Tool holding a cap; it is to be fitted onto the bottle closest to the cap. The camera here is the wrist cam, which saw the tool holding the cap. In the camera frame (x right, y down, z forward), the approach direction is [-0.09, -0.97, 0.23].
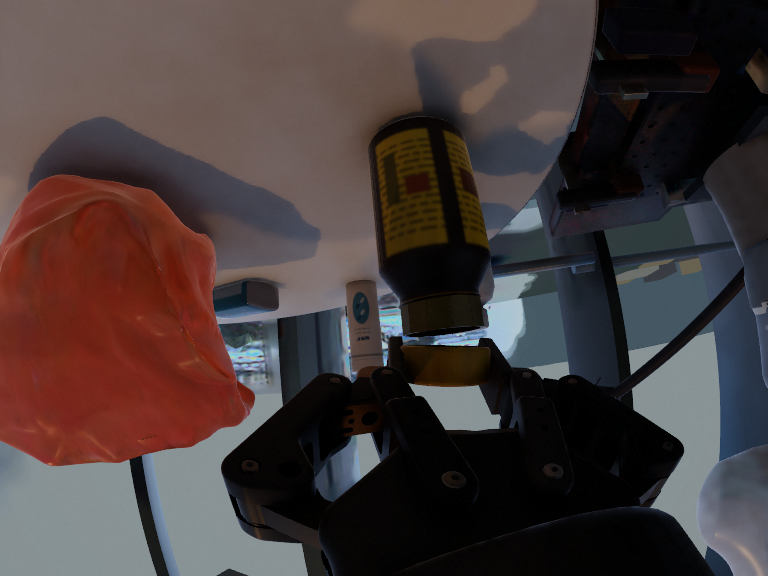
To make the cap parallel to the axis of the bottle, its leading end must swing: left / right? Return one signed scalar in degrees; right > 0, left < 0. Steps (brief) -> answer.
Leading end at [445, 345]
10 mm back along its center line: [444, 367]
If it were straight, that would be at [447, 367]
The difference has a component of 3.4 px left
At about 2.19 px/mm, that's 3.4 / 2.19 = 1.6 mm
Its back end leans asin(1.6 / 10) = 9° that way, so its leading end points right
Answer: -9
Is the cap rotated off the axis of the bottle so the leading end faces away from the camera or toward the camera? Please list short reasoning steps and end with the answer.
If it were straight, the cap would be seen about 88° from end-on
It's seen about 91° from end-on
Its back end leans 91 - 88 = 3° away from the camera, so its leading end points toward the camera
Answer: Toward
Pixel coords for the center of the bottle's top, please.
[443, 332]
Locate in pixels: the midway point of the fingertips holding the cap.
[438, 353]
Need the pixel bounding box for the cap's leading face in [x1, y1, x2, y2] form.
[399, 343, 490, 347]
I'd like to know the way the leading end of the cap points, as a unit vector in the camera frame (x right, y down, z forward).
[0.05, -0.99, 0.14]
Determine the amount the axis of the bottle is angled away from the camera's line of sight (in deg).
85°
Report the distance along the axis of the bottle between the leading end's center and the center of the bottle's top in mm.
5.6 mm
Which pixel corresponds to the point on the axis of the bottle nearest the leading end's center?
[445, 344]
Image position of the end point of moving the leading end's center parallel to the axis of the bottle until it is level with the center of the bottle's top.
[443, 333]
